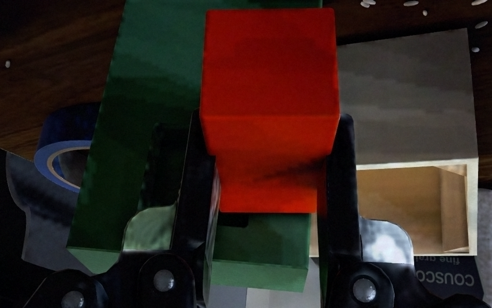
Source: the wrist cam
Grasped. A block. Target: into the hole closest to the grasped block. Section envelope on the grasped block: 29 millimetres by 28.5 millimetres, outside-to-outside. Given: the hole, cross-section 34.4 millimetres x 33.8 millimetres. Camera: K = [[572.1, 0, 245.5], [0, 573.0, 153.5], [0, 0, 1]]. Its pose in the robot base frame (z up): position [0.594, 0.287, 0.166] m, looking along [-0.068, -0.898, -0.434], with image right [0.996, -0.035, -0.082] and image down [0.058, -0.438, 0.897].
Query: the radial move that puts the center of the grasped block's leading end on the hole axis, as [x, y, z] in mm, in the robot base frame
[-21.8, 0.0, 0.9]
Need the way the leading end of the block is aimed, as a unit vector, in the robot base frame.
[-0.01, -1.00, -0.02]
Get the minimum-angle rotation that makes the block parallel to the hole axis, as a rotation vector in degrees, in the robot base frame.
[-1, 0, 0]
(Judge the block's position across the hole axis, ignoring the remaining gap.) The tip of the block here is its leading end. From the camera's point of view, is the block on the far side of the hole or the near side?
The near side
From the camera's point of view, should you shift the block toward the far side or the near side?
The far side
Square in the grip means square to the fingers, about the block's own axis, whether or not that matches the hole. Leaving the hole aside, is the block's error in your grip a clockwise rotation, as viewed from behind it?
No
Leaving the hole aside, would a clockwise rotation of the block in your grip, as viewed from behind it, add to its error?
No
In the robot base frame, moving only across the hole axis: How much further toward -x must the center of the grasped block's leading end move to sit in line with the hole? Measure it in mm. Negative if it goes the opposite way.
21.8
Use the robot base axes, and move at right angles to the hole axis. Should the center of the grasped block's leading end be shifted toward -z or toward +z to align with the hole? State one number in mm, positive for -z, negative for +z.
-0.9
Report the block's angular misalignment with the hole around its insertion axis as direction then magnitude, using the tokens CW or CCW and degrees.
CCW 5
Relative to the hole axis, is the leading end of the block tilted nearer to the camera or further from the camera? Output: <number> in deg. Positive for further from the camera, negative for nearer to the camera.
1
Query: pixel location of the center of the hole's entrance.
[198, 171]
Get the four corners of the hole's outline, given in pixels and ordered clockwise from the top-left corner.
[154, 121], [257, 128], [247, 227], [135, 218]
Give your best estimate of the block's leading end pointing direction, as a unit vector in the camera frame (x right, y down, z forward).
[0.03, 0.42, 0.91]
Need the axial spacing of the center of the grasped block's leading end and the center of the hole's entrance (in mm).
3.0 mm
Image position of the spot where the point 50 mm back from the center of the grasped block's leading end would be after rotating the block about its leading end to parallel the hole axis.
[268, 79]
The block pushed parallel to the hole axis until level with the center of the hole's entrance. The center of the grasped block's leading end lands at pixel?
[268, 173]
